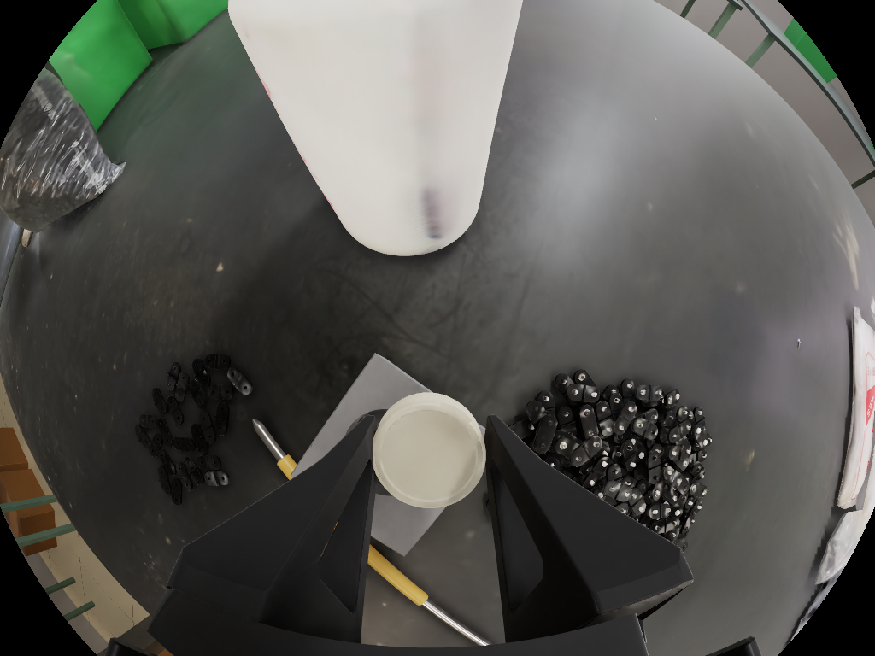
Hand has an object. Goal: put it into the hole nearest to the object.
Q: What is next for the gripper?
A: Move the object 20 mm left and 11 mm down in the image. Then guide it straight in.
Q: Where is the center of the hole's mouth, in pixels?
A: (387, 453)
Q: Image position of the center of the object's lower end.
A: (429, 442)
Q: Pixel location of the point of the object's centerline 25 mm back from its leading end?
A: (428, 457)
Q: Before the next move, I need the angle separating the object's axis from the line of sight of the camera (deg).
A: 12°
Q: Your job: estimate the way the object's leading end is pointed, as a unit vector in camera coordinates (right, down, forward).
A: [-0.01, 0.15, 0.99]
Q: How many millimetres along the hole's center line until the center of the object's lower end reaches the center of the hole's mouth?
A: Hard to tell from nearly end-on: probably 19 to 36 mm. A side view would help.
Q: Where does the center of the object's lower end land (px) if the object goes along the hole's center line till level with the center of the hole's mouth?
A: (430, 431)
